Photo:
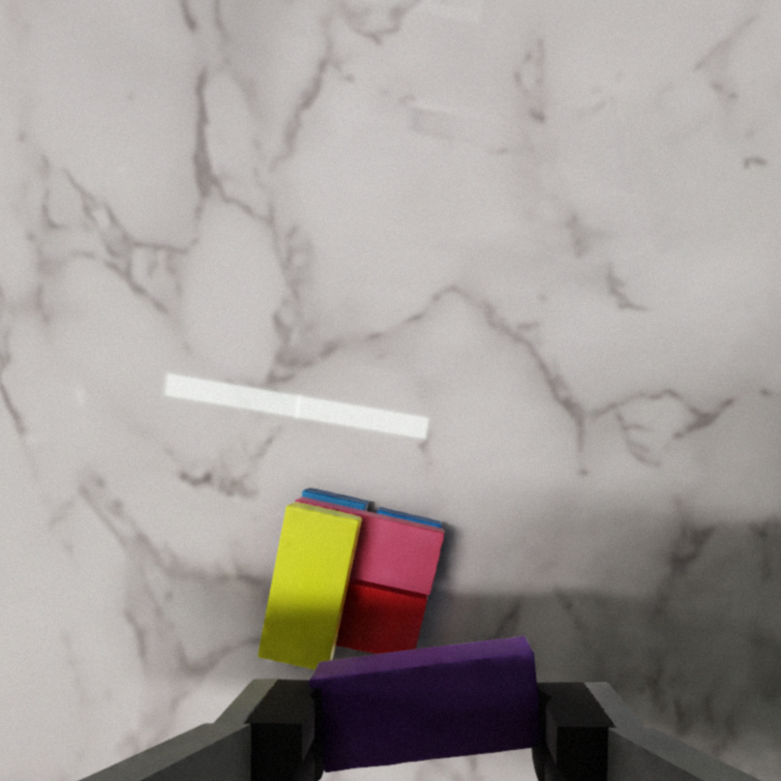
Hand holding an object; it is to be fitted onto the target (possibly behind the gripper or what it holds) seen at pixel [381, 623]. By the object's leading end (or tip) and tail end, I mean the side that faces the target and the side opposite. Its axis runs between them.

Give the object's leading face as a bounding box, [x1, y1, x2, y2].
[318, 634, 536, 747]
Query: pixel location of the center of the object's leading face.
(427, 691)
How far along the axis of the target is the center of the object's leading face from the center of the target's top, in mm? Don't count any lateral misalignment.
32.5 mm
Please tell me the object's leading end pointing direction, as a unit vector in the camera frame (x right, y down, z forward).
[0.00, -0.10, 0.99]
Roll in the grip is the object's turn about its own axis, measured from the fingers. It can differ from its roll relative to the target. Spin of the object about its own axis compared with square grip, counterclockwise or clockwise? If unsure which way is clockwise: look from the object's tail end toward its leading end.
counterclockwise
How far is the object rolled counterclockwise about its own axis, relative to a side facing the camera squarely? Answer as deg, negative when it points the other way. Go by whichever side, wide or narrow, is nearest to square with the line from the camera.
9
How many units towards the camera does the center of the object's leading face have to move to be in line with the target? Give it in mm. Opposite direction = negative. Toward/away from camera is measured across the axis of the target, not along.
-2.2
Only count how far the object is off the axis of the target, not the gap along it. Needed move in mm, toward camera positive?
-2.2 mm
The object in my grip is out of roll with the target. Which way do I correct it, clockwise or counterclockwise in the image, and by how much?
Clockwise, by 20°.
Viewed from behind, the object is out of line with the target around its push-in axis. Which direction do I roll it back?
Clockwise
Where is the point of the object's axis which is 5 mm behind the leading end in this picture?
(427, 707)
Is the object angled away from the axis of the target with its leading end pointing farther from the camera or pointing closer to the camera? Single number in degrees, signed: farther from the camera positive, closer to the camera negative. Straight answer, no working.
0
